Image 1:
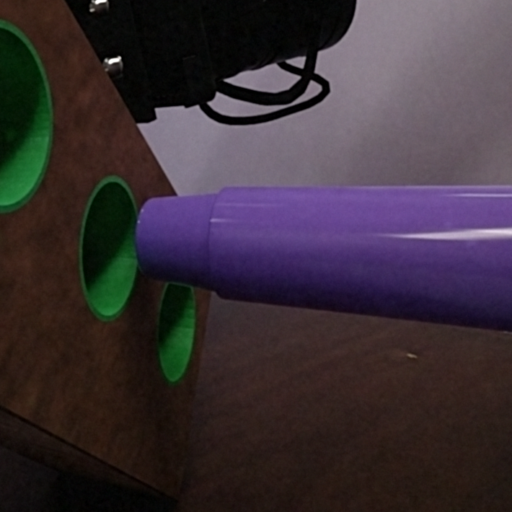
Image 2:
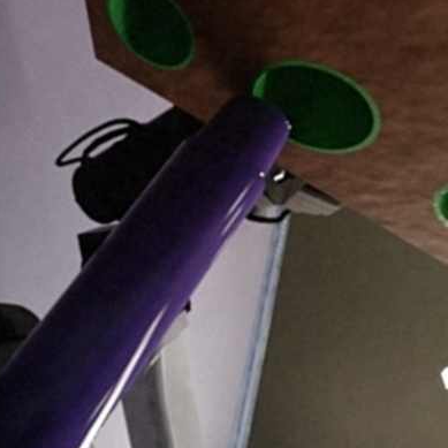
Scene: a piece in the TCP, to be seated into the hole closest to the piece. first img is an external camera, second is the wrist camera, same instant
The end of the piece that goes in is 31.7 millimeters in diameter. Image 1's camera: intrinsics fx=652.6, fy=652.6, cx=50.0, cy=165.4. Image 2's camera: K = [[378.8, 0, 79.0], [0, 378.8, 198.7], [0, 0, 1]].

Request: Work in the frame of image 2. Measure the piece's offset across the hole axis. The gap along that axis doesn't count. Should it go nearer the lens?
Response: Yes
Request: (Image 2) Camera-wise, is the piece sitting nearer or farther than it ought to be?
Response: farther
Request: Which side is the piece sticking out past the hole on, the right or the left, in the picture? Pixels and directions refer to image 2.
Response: left
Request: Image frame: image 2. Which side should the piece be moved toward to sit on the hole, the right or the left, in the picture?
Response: right
